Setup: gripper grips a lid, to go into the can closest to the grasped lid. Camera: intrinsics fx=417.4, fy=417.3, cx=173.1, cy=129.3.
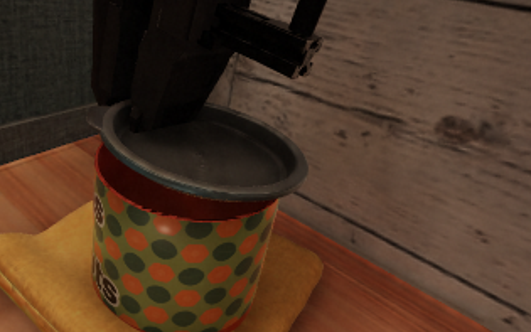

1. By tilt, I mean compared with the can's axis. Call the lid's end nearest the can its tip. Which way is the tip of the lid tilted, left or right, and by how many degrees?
Left, 5 degrees

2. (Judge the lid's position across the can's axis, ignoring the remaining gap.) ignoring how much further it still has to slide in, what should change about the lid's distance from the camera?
make it farther

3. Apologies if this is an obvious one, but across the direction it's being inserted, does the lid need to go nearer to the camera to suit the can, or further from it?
further

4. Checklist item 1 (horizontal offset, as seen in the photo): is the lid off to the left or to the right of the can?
Right

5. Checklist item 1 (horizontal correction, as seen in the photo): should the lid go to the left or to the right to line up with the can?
Left

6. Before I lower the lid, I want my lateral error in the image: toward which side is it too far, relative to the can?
The right.

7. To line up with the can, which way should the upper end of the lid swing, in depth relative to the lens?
Toward the lens

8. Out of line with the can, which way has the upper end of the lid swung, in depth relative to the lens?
Away from the lens
